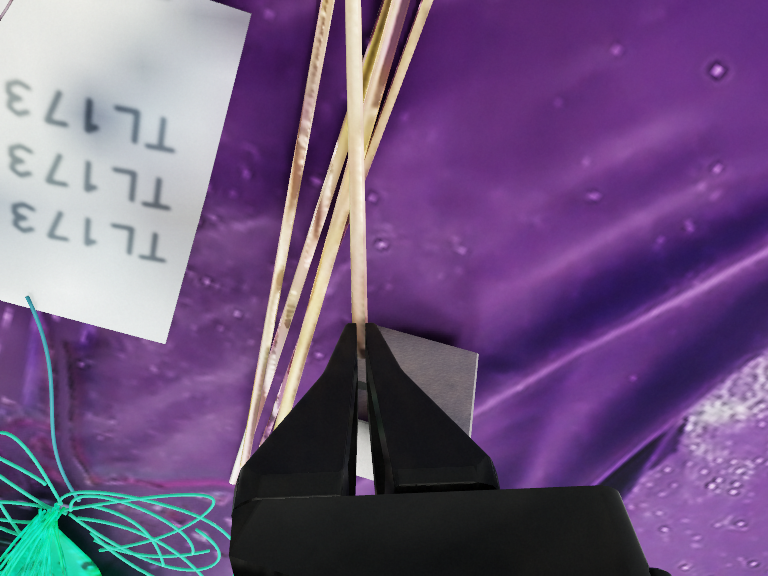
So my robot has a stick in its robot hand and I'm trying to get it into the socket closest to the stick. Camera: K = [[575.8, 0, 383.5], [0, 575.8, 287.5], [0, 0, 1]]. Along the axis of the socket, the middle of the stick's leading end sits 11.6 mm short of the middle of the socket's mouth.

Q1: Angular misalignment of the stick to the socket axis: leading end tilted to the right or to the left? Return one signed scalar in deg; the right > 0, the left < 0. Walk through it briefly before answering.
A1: Leading end at (360, 355)
50 mm back along its center line: (357, 217)
If it were straight, that would be at (391, 212)
The difference has a component of 31.4 px to the left
At about 3.64 px/mm, that's 31.4 / 3.64 = 8.6 mm
Its rear end leans asin(8.6 / 50) = 10° that way, so its leading end points to the right
So: 10

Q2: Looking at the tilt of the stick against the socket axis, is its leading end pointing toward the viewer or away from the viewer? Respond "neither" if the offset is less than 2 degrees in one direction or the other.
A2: Away
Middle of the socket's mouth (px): (361, 385)
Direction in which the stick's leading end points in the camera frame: [-0.01, 0.82, 0.57]
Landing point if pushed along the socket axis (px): (354, 383)
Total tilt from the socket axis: 12 degrees
